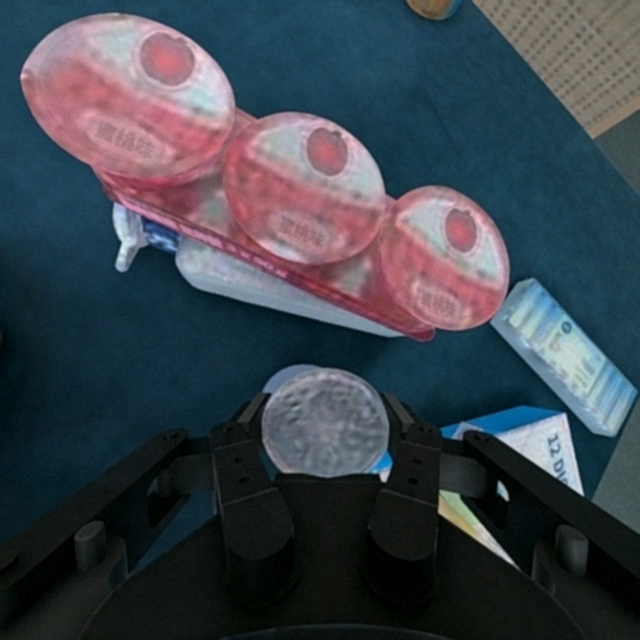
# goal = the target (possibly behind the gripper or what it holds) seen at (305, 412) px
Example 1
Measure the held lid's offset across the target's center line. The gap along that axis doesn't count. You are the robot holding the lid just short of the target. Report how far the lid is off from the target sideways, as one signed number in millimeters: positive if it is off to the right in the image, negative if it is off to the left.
+3 mm

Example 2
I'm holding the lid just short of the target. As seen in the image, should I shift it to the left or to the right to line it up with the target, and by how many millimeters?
To the left, 3 mm

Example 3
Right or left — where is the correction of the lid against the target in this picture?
Left

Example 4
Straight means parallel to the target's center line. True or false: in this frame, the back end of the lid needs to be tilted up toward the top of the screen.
True

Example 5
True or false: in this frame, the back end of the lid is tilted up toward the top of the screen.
False

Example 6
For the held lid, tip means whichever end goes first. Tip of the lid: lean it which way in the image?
Left
